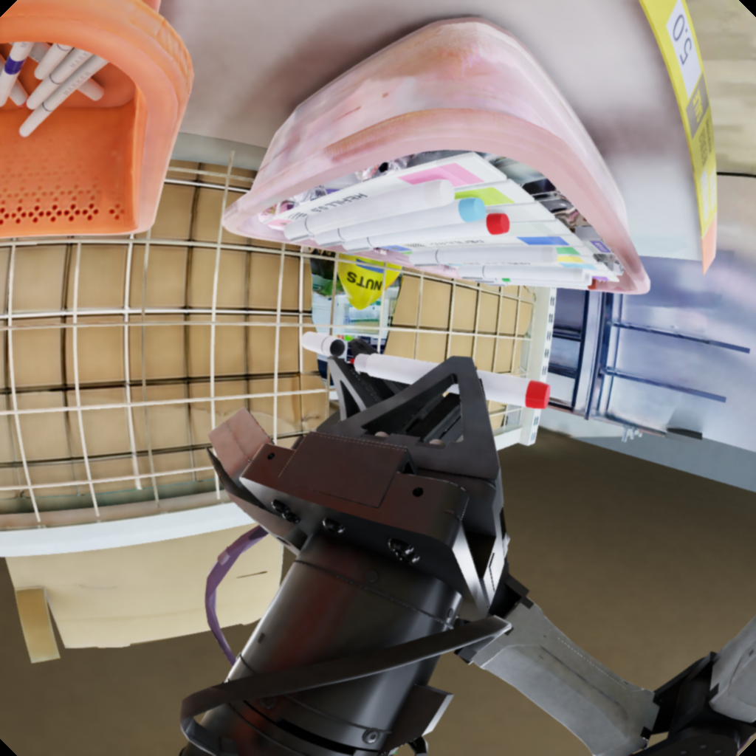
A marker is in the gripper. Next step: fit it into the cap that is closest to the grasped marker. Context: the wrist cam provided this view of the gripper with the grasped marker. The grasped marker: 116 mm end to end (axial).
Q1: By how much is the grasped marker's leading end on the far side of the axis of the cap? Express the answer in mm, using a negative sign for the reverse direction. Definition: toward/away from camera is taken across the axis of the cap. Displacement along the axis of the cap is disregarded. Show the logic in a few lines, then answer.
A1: Leading end at [350, 360], cap at [337, 348]
Gap along the axis ≈ 20.2 mm
Pushed straight in, it lands at [332, 355]
Its miss has a component of 2.3 px toward the camera
Scale that way ≈ 1.3 px/mm
Offset = 2.3 / 1.3 = 1.8 mm
Final answer: -1.8
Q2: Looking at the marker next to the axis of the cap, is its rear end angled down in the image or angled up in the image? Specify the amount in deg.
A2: 5° up
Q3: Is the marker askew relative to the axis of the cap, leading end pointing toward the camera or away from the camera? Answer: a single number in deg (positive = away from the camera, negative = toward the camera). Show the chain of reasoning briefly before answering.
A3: If it were straight, the marker would be seen about 36° from end-on
It's seen about 48° from end-on
Its rear end leans 48 - 36 = 12° away from the camera, so its leading end points toward the camera
Final answer: -12
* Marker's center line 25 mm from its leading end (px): [383, 366]
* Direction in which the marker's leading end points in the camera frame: [-0.78, -0.16, 0.61]
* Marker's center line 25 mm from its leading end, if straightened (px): [375, 368]
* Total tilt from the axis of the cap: 13°
